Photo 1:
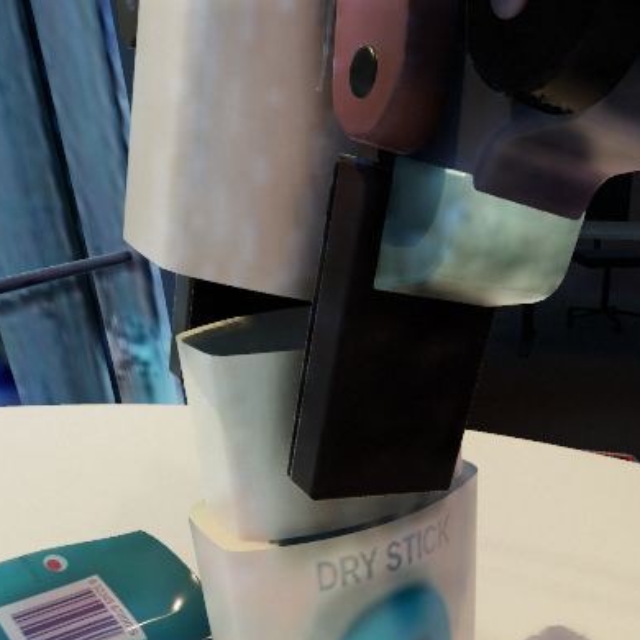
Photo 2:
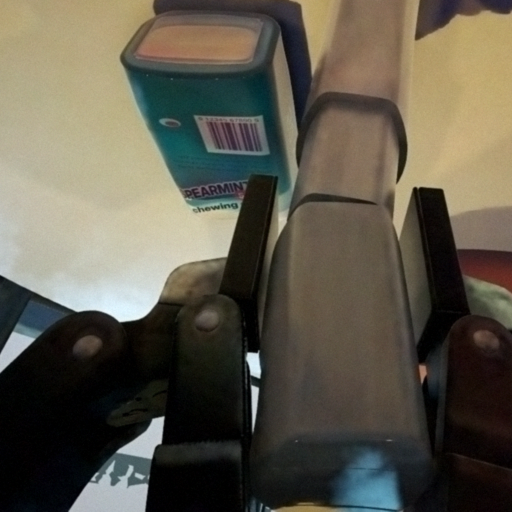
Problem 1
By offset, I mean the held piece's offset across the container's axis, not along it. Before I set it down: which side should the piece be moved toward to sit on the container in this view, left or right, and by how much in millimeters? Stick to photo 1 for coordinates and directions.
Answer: Right, 1 millimeter

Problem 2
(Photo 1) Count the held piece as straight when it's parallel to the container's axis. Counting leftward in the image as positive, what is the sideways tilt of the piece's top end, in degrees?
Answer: -15.6°

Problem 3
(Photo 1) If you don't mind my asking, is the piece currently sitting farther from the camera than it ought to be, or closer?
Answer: closer
